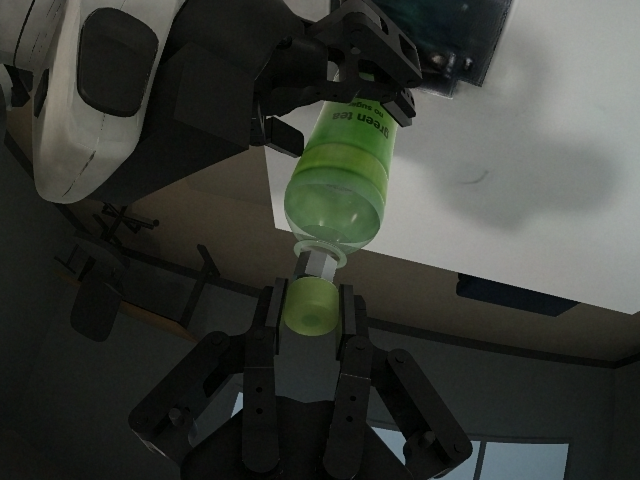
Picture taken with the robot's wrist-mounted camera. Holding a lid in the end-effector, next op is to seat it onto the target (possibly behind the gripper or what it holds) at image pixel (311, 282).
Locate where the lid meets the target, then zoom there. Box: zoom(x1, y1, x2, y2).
zoom(270, 250, 370, 350)
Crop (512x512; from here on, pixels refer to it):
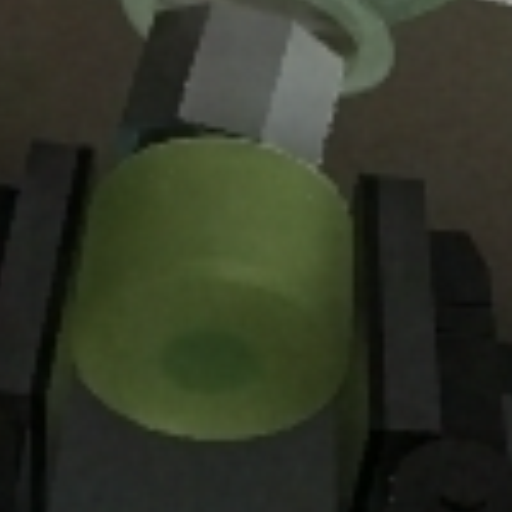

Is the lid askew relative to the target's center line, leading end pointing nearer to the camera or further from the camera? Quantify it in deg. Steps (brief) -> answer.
If it were straight, the lid would be seen about 70° from end-on
It's seen about 47° from end-on
Its rear end leans 70 - 47 = 23° nearer to the camera, so its leading end points further from the camera
Final answer: 23 degrees further

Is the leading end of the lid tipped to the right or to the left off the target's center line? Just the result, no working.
left
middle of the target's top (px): [214, 168]
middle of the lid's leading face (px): [218, 234]
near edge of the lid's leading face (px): [237, 138]
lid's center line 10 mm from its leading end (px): [213, 303]
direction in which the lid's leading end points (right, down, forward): [0.04, -0.60, 0.80]
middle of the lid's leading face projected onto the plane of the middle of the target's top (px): [237, 166]
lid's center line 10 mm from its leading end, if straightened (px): [194, 319]
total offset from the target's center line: 3.5 mm
